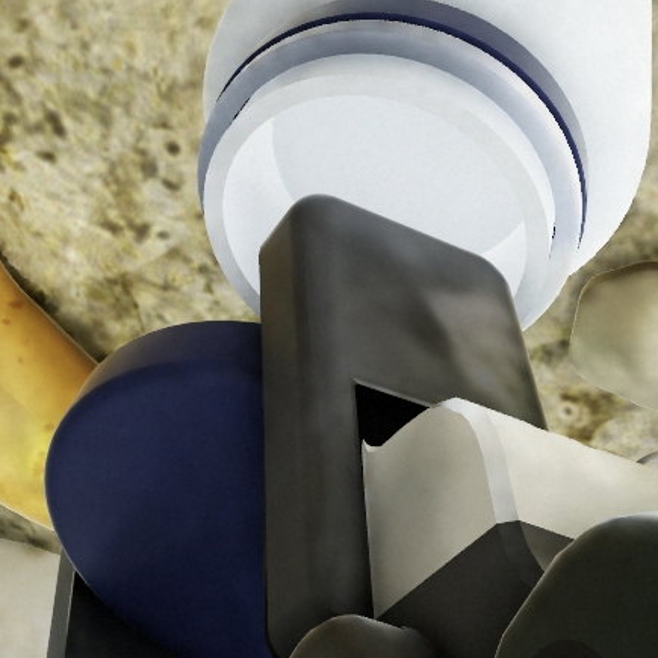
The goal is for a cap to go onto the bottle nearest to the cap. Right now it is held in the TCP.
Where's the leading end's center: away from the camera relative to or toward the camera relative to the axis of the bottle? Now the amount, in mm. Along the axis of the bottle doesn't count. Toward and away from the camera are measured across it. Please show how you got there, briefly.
Leading end at (267, 490), bottle at (368, 235)
Gap along the axis ≈ 16.4 mm
Pushed straight on, it lands at (316, 373)
Its miss has a component of 147.0 px away from the camera
Scale that way ≈ 7.78 px/mm
Offset = 147.0 / 7.78 = 18.9 mm
=> 18.9 mm away
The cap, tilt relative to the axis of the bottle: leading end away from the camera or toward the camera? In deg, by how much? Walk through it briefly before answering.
If it were straight, the cap would be seen about 51° from end-on
It's seen about 49° from end-on
Its back end leans 51 - 49 = 2° toward the camera, so its leading end points away from the camera
=> 2° away
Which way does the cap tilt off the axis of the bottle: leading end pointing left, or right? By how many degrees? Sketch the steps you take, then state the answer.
Leading end at (267, 490)
10 mm back along its center line: (236, 580)
If it were straight, that would be at (230, 581)
The difference has a component of 5.1 px right
At about 12.19 px/mm, that's 5.1 / 12.19 = 0.4 mm
Its back end leans asin(0.4 / 10) = 2° that way, so its leading end points left
=> 2° left
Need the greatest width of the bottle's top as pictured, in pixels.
357
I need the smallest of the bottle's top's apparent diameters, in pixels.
287
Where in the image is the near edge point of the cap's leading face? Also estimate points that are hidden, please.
(330, 339)
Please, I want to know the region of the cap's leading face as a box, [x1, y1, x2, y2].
[70, 318, 483, 636]
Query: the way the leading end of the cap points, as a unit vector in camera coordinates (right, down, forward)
[0.25, -0.47, 0.85]
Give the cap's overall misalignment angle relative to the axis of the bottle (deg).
3
